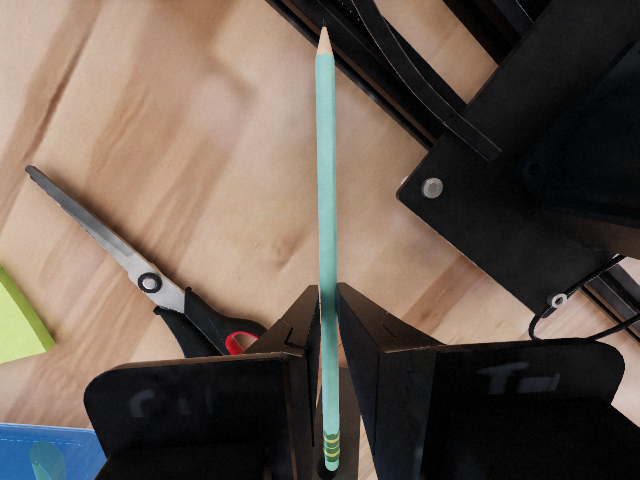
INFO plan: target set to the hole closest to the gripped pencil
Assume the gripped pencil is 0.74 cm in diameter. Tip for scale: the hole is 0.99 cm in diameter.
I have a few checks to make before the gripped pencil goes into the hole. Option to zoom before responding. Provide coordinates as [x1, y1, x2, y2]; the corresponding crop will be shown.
[300, 380, 400, 480]
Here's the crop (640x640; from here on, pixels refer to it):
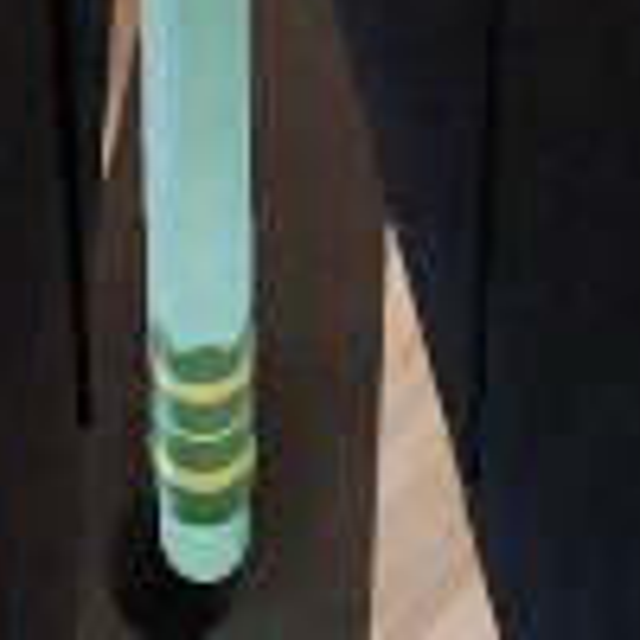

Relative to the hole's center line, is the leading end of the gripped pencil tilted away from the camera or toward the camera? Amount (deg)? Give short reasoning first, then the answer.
If it were straight, the gripped pencil would be seen about 30° from end-on
It's seen about 41° from end-on
Its rear end leans 41 - 30 = 11° away from the camera, so its leading end points toward the camera
Final answer: 11° toward

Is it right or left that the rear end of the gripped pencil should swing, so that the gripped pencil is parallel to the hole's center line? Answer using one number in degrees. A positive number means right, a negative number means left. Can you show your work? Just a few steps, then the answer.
Leading end at [204, 545]
30 mm back along its center line: [197, 168]
If it were straight, that would be at [210, 241]
The difference has a component of 13.2 px left
At about 14.55 px/mm, that's 13.2 / 14.55 = 0.9 mm
Its rear end leans asin(0.9 / 30) = 2° that way, so its leading end points right
Final answer: 2

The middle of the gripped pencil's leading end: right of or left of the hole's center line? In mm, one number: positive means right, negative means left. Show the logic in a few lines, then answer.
Leading end at [204, 545], hole at [172, 563]
Gap along the axis ≈ 2.8 mm
Pushed straight in, it lands at [203, 570]
Its miss has a component of 31.3 px right
Scale that way ≈ 13.63 px/mm
Offset = 31.3 / 13.63 = 2.3 mm
Final answer: 2.3
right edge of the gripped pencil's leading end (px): [248, 546]
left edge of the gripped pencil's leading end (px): [160, 543]
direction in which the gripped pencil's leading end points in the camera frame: [0.02, 0.99, 0.12]
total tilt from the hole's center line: 11°
